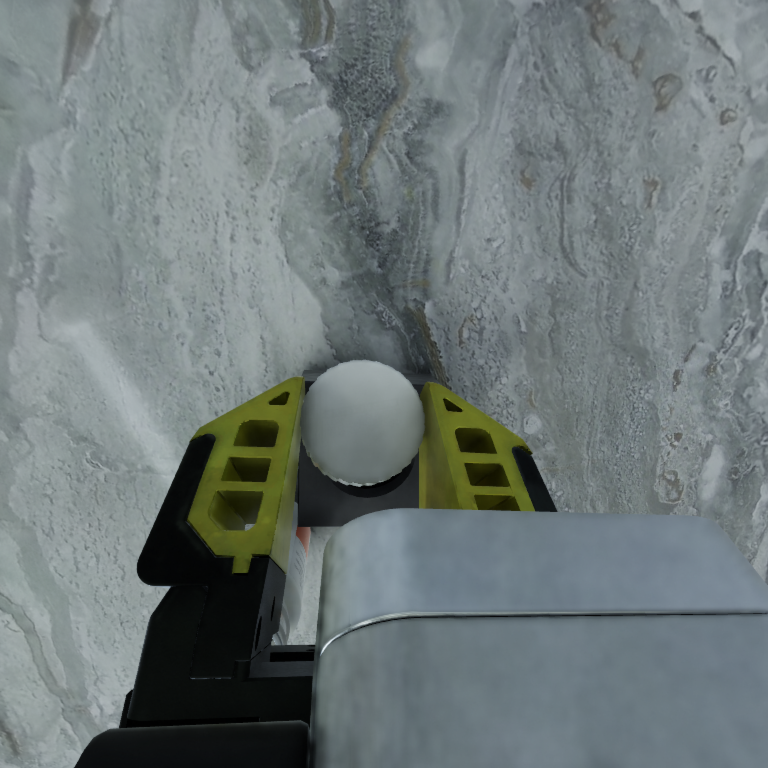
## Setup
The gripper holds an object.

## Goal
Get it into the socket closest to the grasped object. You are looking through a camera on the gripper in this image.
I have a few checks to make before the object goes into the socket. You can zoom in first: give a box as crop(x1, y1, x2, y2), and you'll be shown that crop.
crop(180, 220, 530, 570)
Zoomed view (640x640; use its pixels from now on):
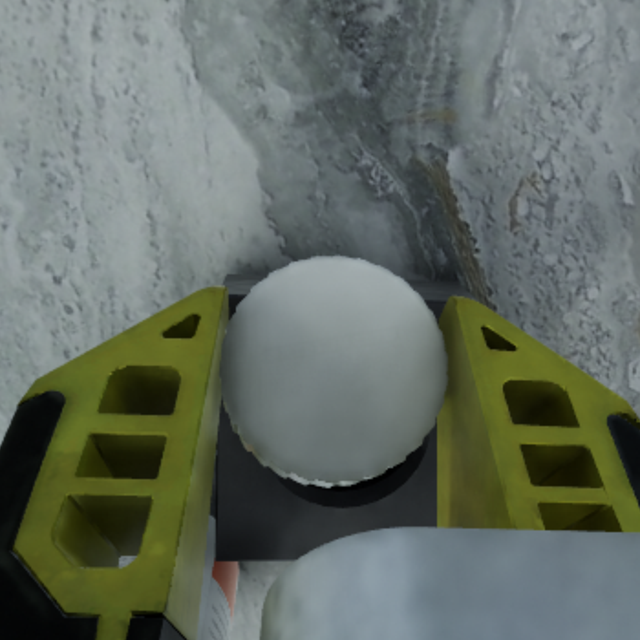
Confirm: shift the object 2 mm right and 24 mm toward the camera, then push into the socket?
Not yet. That move goes the wrong way. Tilt the object's back end 6° left and 27° away from the camera, pivoting on its leading end. Move the object 2 mm right and 24 mm away from the camera. Then guide it straight in.
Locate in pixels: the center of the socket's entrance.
(345, 428)
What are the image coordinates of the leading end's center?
(329, 378)
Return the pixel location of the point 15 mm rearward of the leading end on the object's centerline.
(336, 364)
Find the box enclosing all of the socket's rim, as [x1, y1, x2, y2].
[258, 345, 430, 508]
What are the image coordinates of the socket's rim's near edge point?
(332, 346)
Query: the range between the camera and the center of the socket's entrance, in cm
19.0 cm
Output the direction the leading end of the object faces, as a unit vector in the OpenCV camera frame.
[-0.14, 0.26, 0.96]
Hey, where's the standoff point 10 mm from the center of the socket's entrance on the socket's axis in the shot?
(348, 444)
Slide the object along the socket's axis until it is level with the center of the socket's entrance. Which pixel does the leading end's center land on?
(323, 334)
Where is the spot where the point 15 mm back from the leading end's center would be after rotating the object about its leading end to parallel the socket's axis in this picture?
(333, 404)
